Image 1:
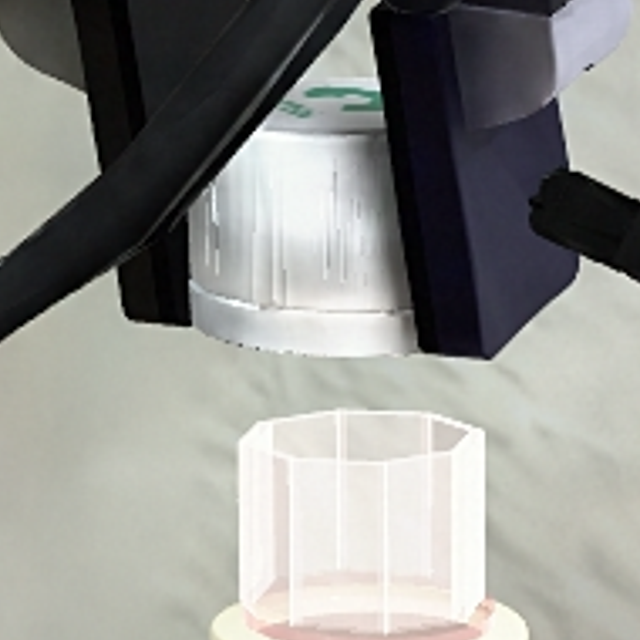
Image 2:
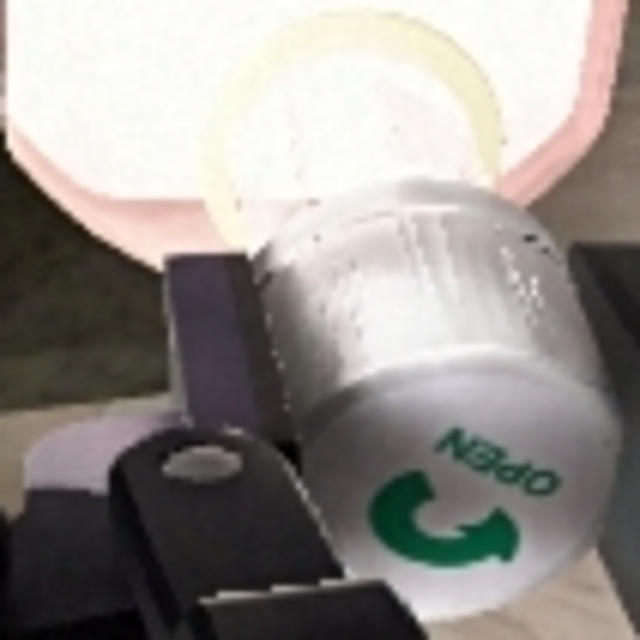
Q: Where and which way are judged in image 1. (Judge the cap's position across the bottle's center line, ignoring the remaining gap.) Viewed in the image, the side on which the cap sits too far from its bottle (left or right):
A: Left

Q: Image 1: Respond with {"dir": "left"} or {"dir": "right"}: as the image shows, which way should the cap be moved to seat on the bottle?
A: {"dir": "right"}

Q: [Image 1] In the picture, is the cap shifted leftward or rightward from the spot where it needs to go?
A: It's shifted leftward.

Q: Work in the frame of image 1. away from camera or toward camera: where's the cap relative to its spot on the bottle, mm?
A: toward camera, 3.8 mm

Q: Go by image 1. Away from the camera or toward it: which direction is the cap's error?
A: Toward the camera.

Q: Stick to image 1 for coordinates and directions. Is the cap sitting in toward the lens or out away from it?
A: in
